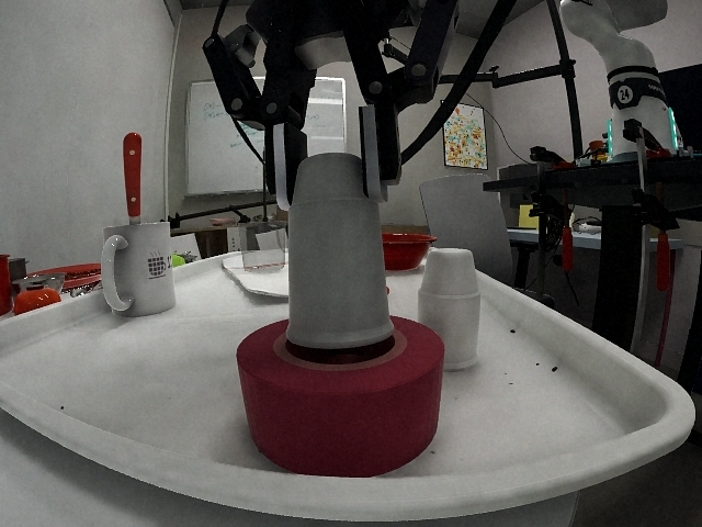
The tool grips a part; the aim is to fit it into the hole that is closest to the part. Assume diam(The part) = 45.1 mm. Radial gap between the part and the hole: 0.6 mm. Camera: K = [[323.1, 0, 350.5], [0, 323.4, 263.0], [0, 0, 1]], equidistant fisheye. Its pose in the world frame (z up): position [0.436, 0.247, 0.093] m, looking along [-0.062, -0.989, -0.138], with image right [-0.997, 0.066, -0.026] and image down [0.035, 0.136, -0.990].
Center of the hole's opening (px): [340, 340]
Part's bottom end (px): [340, 333]
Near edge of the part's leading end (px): [340, 348]
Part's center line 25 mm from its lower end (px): [336, 274]
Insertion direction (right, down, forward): [0.03, 0.99, 0.14]
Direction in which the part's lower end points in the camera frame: [0.05, 1.00, 0.04]
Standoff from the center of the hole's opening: 3.4 mm
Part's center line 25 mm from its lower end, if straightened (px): [338, 274]
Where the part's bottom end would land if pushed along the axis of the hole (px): [340, 340]
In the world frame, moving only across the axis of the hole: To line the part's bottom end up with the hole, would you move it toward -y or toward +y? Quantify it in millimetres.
0.1 mm +y
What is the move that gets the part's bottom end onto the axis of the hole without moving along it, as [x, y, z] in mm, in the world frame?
[0.1, 0.1, 0.0]
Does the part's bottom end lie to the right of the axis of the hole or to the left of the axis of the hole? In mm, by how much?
0.1 mm right
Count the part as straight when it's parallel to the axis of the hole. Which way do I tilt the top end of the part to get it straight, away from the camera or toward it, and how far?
Toward the camera, 5.9 degrees
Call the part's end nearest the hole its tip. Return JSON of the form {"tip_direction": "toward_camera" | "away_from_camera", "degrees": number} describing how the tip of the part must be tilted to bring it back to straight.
{"tip_direction": "away_from_camera", "degrees": 5.9}
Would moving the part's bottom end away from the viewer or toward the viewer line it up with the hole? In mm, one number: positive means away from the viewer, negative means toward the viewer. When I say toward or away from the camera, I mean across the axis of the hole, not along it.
-0.1
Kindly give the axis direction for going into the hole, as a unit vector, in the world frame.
[0.00, 0.00, -1.00]
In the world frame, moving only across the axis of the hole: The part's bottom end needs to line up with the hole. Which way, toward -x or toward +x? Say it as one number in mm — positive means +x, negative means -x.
0.1
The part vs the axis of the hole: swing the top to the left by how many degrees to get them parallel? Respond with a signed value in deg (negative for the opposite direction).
-1.1
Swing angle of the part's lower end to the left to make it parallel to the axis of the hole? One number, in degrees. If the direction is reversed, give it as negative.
1.1
